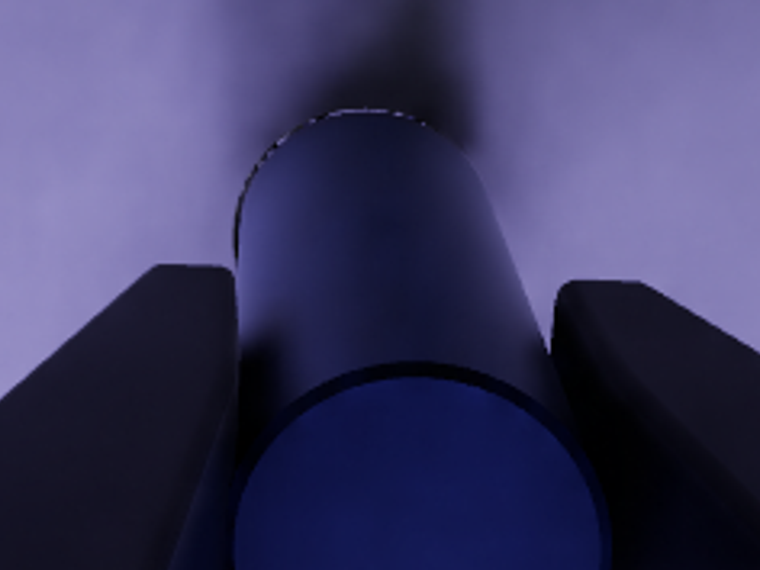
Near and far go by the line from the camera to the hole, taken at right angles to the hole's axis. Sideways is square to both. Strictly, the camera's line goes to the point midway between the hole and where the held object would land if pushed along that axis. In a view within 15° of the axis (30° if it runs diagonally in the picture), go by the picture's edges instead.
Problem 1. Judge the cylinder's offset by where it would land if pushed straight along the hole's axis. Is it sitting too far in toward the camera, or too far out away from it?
Too far in toward the camera
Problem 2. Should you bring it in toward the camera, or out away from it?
Out away from it
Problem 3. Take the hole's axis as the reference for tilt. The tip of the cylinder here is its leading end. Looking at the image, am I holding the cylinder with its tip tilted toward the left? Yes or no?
No
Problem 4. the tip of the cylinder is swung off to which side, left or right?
right
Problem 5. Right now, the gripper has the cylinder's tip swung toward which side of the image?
Right
